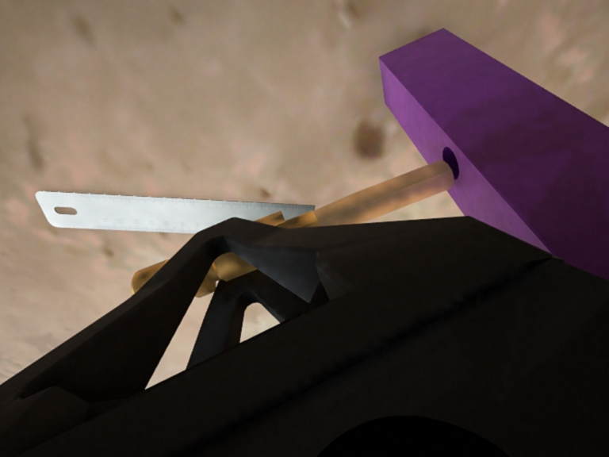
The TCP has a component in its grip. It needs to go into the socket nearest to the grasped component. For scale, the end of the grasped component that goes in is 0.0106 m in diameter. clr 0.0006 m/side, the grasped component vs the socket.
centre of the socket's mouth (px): [450, 163]
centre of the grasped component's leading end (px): [443, 175]
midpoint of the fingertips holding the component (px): [229, 249]
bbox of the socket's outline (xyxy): [442, 146, 459, 179]
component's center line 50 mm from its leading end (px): [310, 226]
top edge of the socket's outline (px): [445, 147]
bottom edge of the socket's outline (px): [455, 179]
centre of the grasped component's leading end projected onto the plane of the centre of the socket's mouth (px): [453, 171]
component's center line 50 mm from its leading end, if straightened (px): [309, 221]
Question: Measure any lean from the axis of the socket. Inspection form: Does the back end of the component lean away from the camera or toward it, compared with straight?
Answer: The back end leans 15° toward the camera.
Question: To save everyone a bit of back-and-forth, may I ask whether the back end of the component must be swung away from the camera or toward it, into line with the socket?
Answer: Away
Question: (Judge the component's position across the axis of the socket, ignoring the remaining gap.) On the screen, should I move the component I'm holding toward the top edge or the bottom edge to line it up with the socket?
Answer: top
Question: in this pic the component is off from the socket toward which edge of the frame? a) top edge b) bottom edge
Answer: b
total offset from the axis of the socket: 2.9 mm
